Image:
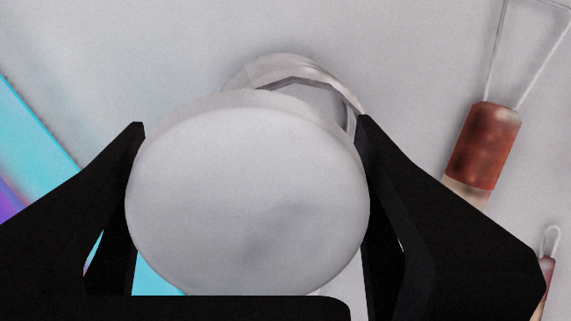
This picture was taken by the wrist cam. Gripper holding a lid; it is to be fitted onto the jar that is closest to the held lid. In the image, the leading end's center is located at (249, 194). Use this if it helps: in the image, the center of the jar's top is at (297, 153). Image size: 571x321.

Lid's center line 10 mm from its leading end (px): (248, 217)
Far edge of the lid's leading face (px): (288, 276)
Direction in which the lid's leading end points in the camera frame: [-0.03, -0.53, 0.85]
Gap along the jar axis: 65.7 mm
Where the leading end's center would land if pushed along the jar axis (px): (234, 130)
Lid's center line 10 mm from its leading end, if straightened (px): (252, 208)

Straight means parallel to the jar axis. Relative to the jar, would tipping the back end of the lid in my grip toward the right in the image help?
Yes

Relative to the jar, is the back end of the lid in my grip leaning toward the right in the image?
No

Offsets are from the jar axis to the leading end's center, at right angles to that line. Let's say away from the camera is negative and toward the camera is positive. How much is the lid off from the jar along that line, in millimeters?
+16.8 mm

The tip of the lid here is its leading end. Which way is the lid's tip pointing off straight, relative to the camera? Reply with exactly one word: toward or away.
toward
